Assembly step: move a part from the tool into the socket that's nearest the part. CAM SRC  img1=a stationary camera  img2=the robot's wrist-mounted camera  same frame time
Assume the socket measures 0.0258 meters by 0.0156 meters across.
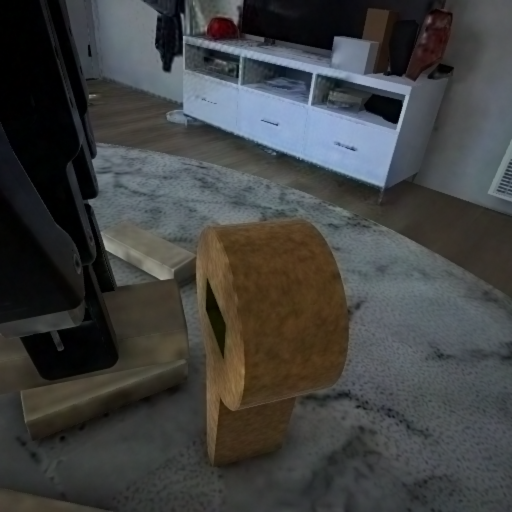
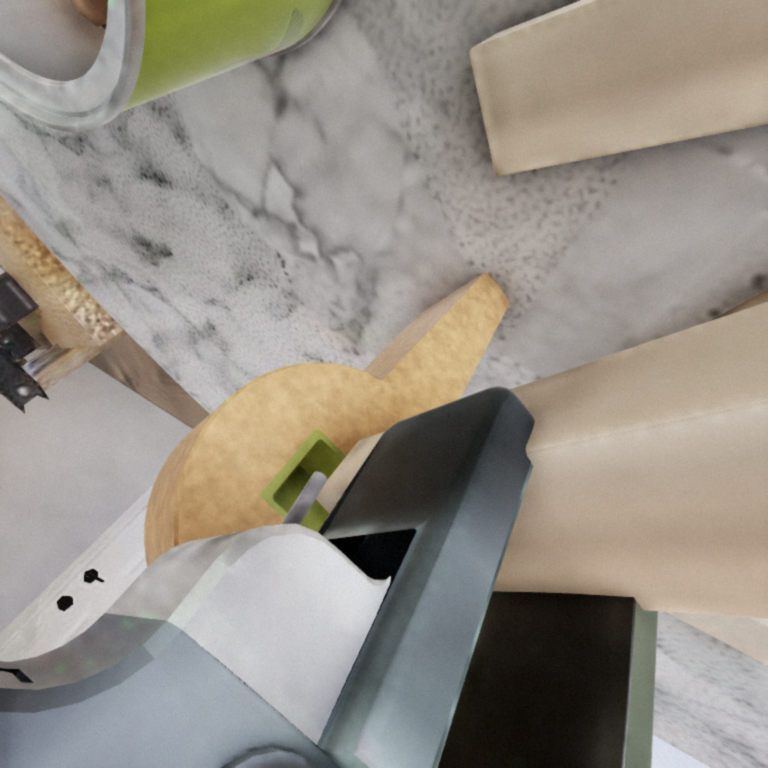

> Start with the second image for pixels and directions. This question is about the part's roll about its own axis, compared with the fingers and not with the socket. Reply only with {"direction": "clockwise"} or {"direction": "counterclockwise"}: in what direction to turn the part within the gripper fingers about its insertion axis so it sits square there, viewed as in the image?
{"direction": "counterclockwise"}

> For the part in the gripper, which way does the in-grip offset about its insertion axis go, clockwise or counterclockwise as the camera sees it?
clockwise

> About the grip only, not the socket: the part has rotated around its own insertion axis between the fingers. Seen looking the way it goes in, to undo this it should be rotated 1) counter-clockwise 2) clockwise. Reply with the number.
1

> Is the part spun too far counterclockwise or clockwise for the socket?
Clockwise

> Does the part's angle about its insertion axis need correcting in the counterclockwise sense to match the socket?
Yes.

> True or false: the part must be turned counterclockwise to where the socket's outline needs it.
True

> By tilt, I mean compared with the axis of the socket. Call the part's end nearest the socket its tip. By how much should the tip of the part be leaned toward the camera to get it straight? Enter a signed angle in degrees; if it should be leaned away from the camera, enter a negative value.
-5°

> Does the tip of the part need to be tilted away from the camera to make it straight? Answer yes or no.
yes

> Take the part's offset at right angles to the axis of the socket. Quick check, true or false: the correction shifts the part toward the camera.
True

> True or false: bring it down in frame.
False
